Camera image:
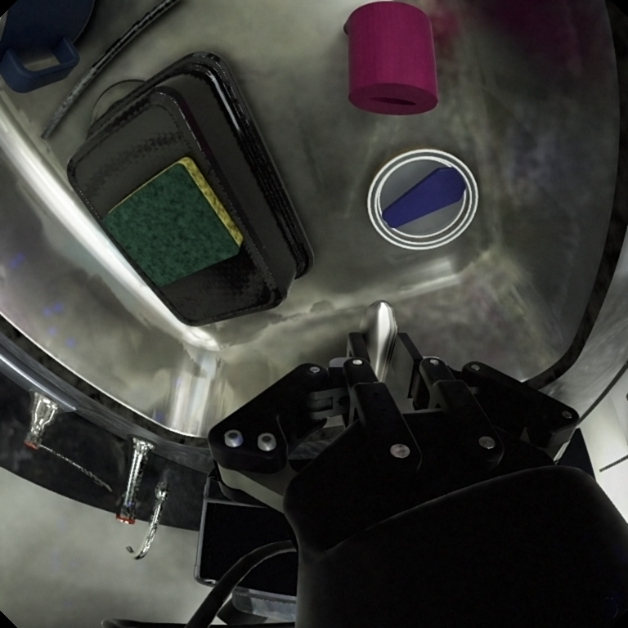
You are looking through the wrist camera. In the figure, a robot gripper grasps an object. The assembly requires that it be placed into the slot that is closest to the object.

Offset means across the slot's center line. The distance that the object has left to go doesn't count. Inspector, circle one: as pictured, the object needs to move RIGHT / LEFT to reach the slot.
Right

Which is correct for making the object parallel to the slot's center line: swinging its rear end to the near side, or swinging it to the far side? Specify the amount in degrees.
Far side, 2°

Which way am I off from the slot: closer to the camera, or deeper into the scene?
Deeper into the scene.
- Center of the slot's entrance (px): (393,101)
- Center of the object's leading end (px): (382,301)
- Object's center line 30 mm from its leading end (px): (376,351)
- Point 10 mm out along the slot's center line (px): (393,118)
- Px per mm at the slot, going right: 2.0
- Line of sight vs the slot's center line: 67°
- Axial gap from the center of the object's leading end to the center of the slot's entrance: 107.0 mm
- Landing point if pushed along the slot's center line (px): (389,104)
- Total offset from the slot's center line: 5.4 mm
